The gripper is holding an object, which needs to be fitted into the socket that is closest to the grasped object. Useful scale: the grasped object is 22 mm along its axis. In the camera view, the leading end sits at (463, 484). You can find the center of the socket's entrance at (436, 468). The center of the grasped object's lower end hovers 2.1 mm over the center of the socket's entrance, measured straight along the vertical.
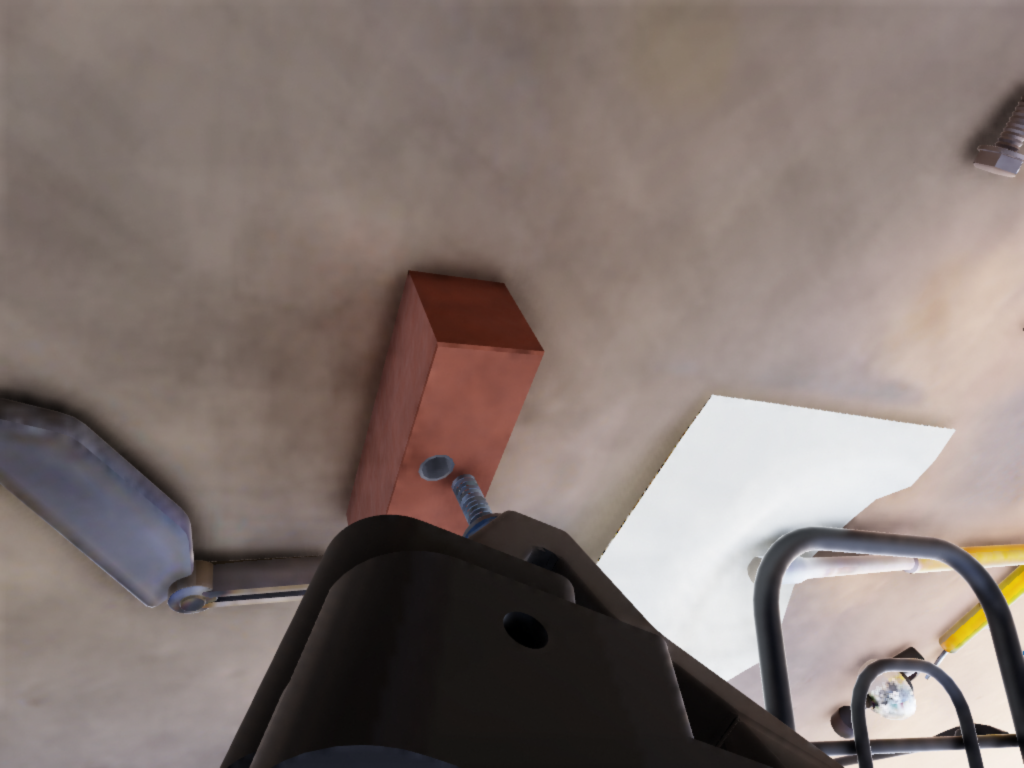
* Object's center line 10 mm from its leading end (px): (477, 512)
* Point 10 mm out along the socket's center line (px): (447, 501)
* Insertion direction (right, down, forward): [-0.31, -0.61, 0.73]
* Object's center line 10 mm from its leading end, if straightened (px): (475, 517)
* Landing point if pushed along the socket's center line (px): (461, 477)
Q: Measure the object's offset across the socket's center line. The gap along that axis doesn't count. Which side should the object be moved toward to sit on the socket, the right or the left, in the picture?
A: left
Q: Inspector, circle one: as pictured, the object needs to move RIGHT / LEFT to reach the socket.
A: Left
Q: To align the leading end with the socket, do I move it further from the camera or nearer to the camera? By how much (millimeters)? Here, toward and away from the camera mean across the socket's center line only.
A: 6 mm nearer
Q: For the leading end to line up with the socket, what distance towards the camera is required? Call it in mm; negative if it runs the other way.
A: 6
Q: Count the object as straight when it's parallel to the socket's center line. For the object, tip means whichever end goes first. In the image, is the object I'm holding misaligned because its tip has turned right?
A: No
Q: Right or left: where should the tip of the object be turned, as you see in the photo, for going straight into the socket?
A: right
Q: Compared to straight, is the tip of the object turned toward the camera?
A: No
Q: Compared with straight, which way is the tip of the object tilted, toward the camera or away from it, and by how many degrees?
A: Away from the camera, 6°
